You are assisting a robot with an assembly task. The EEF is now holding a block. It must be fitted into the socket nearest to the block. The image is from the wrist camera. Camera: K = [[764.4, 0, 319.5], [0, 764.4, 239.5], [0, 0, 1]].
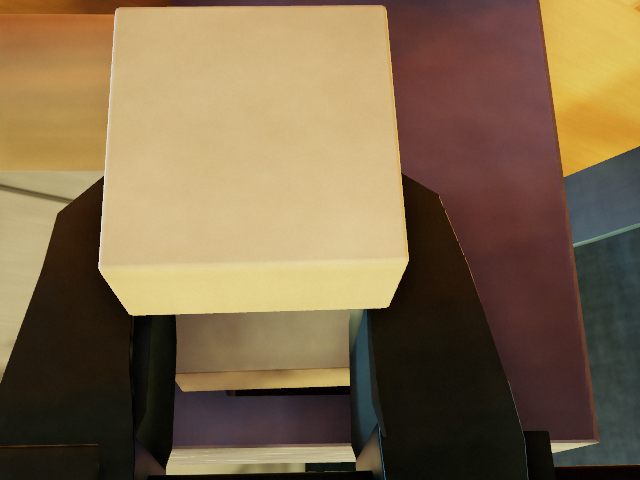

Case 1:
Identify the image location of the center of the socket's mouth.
(310,309)
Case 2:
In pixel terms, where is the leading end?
(267,304)
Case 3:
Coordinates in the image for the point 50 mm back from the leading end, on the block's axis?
(257,176)
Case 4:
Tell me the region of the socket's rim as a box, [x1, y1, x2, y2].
[226, 229, 396, 396]
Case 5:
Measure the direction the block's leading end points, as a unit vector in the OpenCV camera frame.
[-0.04, 0.36, 0.93]
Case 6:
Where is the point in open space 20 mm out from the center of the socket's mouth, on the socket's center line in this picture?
(314,276)
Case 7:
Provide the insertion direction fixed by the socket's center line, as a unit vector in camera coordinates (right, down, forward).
[-0.04, 0.34, 0.94]
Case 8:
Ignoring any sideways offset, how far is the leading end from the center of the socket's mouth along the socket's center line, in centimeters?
Hard to tell from nearly end-on: roughly 0.00 to 0.90 cm. A look from the side would help.
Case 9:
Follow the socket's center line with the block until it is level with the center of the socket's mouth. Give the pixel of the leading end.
(267,310)
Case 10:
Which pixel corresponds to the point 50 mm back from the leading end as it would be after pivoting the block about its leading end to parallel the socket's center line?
(256,188)
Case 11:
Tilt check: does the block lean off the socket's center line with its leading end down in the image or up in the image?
Down
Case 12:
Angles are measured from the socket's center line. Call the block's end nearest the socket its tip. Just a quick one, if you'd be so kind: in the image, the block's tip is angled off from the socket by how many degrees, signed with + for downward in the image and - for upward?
+2°
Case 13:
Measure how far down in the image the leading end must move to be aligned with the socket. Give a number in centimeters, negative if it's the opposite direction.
-0.02
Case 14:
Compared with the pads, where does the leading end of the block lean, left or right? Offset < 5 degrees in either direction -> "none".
none
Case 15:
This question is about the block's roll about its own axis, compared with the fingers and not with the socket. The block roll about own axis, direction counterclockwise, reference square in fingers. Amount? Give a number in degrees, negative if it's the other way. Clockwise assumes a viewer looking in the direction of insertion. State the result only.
1
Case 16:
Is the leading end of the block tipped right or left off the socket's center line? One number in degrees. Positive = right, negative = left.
0
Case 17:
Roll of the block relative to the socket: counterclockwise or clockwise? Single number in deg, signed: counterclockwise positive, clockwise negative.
1
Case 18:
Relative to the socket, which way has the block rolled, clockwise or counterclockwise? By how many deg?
Counterclockwise, 1 degree
